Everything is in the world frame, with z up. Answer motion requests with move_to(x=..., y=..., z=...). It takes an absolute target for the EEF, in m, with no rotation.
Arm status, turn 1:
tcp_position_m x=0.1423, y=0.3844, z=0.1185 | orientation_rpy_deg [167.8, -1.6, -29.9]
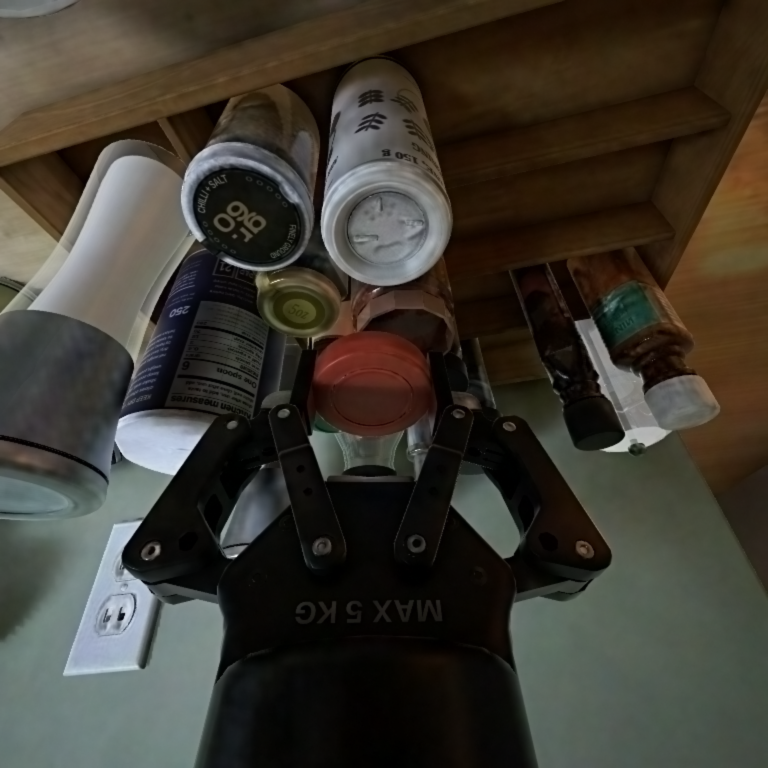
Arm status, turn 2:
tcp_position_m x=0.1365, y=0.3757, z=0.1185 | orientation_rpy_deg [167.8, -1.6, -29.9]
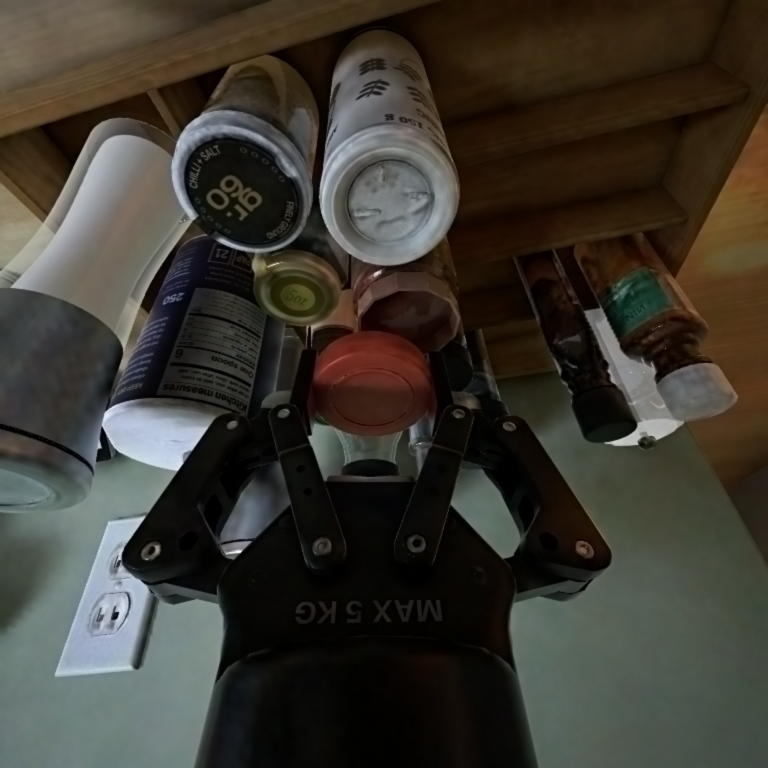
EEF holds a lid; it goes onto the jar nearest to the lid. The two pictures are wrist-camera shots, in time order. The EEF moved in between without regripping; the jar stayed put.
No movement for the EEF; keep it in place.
move_to(x=0.1365, y=0.3757, z=0.1185)
